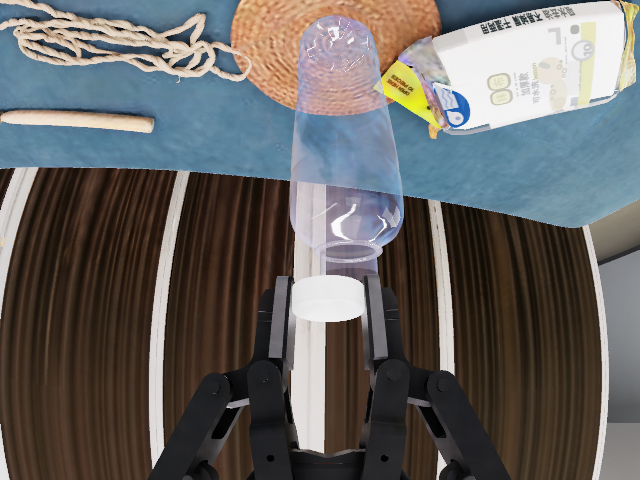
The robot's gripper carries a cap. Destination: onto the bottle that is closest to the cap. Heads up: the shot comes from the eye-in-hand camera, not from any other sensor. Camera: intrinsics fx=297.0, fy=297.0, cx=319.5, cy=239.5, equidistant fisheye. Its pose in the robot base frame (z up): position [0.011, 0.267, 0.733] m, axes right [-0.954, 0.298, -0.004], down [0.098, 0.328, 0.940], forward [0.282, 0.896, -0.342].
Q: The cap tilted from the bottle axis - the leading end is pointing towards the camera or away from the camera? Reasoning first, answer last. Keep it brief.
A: If it were straight, the cap would be seen about 79° from end-on
It's seen about 69° from end-on
Its rear end leans 79 - 69 = 10° towards the camera, so its leading end points away from the camera
Final answer: Away
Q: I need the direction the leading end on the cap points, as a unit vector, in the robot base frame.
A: [0.06, 0.18, -0.98]
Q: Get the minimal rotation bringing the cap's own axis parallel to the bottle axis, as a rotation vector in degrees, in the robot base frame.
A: [-10, 3, 0]
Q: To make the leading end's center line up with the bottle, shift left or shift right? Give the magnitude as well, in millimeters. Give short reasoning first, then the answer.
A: Leading end at [328, 289], bottle at [348, 253]
Gap along the axis ≈ 15.7 mm
Pushed straight on, it lands at [328, 254]
Its miss has a component of 20.4 px left
Scale that way ≈ 2.23 px/mm
Offset = 20.4 / 2.23 = 9.1 mm
Final answer: Right, 9.1 mm
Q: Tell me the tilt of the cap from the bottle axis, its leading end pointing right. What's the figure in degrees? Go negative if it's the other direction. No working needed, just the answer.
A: -1
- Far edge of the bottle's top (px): [347, 263]
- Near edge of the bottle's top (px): [349, 242]
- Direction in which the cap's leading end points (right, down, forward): [0.00, -0.86, 0.51]
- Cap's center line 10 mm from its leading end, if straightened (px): [328, 311]
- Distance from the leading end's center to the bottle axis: 9.2 mm
